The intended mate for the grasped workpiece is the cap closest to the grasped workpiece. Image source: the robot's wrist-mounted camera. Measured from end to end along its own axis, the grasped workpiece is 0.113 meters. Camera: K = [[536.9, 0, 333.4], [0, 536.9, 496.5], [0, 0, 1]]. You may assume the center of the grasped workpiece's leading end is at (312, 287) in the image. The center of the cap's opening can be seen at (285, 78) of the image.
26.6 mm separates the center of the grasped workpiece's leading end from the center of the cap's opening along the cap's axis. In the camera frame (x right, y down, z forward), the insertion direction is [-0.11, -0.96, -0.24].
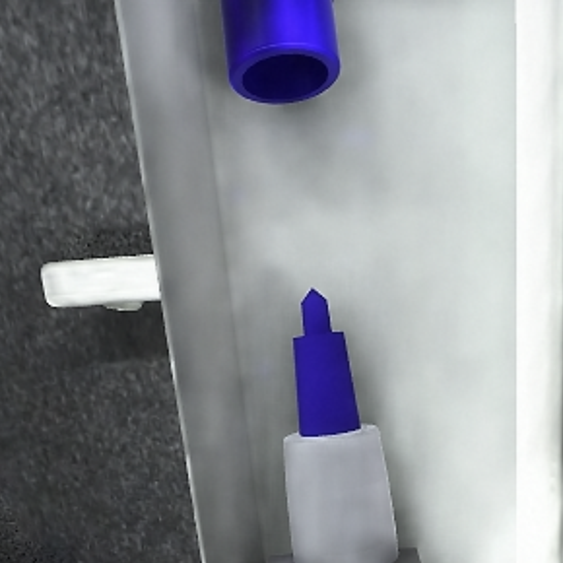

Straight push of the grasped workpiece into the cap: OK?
No. Shift the grasped workpiece 1.9 mm towards the camera. Then slide it straight in.

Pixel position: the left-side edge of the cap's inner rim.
(242, 83)

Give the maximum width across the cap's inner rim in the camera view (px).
87

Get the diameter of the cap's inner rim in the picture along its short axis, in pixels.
45

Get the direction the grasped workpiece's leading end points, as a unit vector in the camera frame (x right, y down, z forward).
[-0.12, -0.96, -0.24]

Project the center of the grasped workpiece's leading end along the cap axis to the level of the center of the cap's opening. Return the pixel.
(288, 85)

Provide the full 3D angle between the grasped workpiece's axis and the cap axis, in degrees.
1
